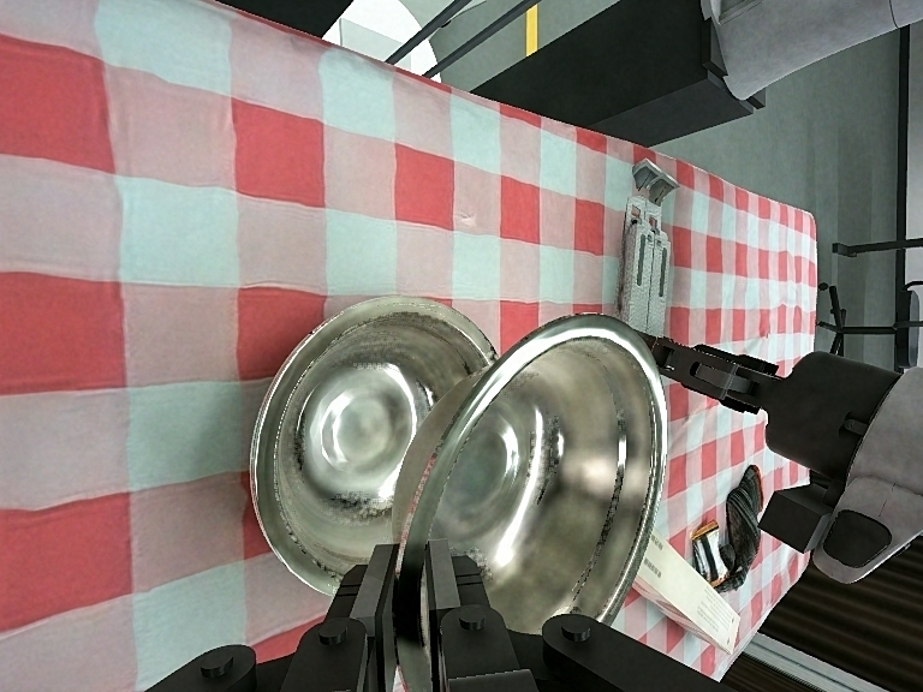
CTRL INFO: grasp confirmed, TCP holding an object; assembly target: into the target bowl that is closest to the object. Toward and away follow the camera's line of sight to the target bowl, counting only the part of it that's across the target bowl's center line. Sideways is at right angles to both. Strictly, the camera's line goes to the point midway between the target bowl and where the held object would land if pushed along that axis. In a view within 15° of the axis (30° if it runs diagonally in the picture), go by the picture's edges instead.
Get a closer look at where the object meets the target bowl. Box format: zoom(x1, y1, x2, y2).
zoom(170, 132, 730, 692)
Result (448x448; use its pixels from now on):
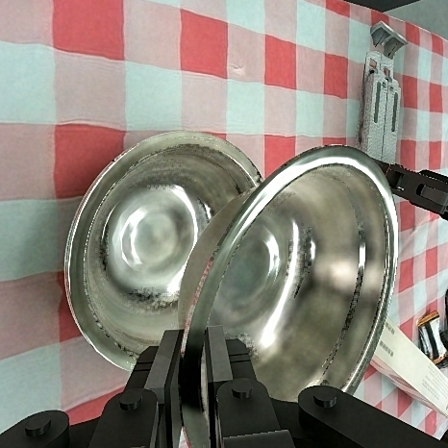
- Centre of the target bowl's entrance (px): (191, 251)
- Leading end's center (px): (245, 272)
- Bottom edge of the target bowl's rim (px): (153, 363)
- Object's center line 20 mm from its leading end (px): (276, 288)
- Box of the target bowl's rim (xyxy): [83, 145, 267, 362]
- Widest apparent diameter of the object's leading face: 152 px
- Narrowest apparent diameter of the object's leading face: 98 px
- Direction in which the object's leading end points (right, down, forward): [-0.66, -0.15, 0.73]
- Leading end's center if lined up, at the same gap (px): (237, 266)
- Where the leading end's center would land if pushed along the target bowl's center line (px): (199, 256)
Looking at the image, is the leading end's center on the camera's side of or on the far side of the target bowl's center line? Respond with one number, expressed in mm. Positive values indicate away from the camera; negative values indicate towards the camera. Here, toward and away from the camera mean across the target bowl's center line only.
6
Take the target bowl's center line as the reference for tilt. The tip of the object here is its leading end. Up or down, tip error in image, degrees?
Up 6°
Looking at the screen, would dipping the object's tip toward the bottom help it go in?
Yes
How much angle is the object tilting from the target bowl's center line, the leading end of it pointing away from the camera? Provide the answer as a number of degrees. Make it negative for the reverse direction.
-5
